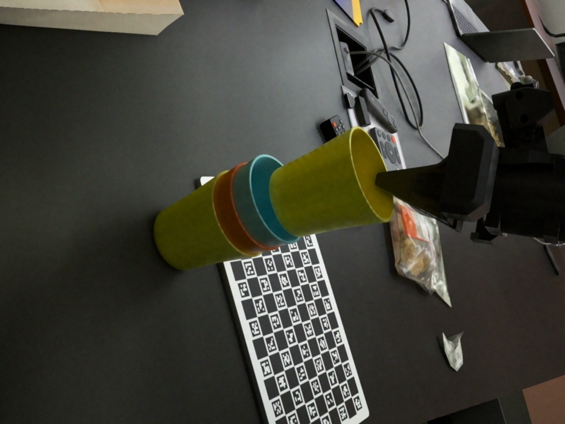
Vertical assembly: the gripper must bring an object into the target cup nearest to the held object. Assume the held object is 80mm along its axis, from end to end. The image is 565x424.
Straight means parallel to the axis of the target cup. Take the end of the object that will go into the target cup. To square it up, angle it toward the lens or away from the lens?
Away from the lens
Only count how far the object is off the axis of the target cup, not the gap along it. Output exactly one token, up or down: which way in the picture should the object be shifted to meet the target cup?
up
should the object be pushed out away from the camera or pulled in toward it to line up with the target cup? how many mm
pulled in toward the camera, 2.8 mm
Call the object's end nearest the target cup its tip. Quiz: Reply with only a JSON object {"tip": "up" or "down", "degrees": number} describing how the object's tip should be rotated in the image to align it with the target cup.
{"tip": "down", "degrees": 2}
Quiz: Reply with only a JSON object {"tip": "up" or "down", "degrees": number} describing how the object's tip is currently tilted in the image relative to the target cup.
{"tip": "up", "degrees": 2}
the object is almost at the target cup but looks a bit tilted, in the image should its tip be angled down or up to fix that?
its tip should be angled down.
